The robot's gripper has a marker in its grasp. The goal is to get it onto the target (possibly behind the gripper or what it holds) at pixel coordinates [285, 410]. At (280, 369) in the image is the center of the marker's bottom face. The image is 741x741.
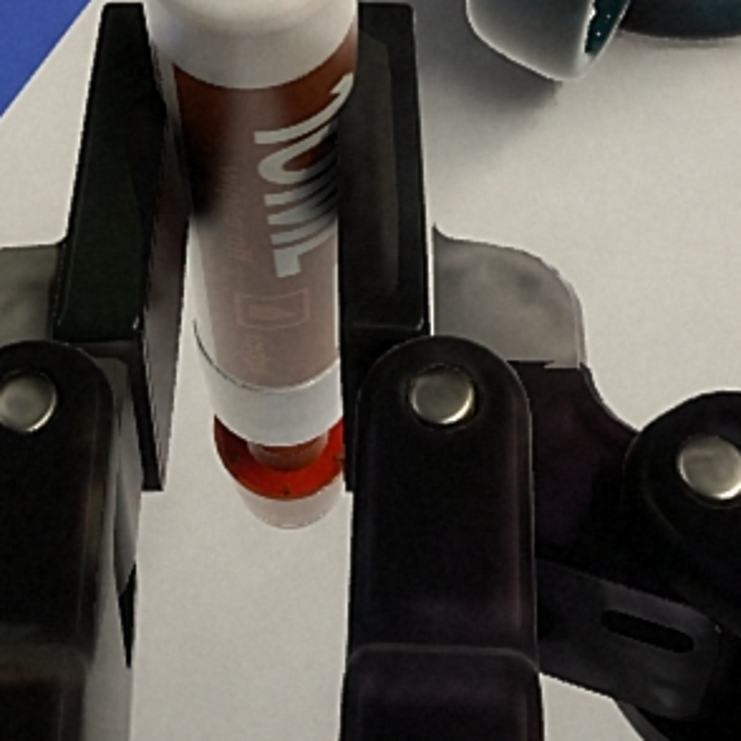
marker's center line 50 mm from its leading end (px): (264, 169)
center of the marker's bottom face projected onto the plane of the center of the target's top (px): (285, 434)
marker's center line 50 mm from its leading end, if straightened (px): (265, 191)
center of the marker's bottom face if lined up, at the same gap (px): (280, 344)
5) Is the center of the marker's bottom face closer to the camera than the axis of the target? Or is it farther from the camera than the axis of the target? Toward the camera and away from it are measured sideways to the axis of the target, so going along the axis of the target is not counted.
closer
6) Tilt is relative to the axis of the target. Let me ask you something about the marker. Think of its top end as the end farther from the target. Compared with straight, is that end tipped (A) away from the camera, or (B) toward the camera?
A
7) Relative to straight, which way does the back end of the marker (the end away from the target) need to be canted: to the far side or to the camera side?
Camera side
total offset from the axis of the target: 2.9 mm
